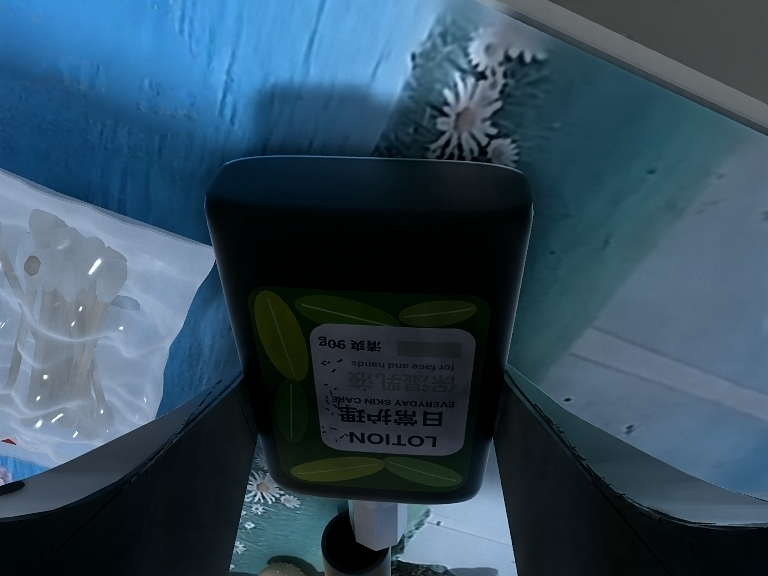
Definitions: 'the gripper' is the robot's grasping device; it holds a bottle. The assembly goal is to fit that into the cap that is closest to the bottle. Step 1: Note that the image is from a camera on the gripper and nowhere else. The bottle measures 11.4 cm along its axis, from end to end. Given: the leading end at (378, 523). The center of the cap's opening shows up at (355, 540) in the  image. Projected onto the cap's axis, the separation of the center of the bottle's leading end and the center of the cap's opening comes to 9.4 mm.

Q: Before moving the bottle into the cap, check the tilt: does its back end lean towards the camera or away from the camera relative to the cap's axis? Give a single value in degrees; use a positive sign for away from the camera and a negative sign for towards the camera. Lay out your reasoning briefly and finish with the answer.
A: If it were straight, the bottle would be seen about 30° from end-on
It's seen about 29° from end-on
Its back end leans 30 - 29 = 1° towards the camera, so its leading end points away from the camera
Answer: -1
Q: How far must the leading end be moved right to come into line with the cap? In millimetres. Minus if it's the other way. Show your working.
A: Leading end at (378, 523), cap at (355, 540)
Gap along the axis ≈ 9.4 mm
Pushed straight in, it lands at (379, 540)
Its miss has a component of 23.3 px right
Scale that way ≈ 3.3 px/mm
Offset = 23.3 / 3.3 = 7.1 mm
Answer: -7.1
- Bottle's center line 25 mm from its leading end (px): (377, 474)
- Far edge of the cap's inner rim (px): (354, 513)
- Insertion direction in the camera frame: [0.01, 0.77, 0.64]
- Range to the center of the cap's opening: 20.4 cm
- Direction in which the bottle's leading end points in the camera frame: [0.01, 0.77, 0.64]
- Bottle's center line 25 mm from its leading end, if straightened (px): (377, 474)
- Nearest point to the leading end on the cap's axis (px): (354, 524)
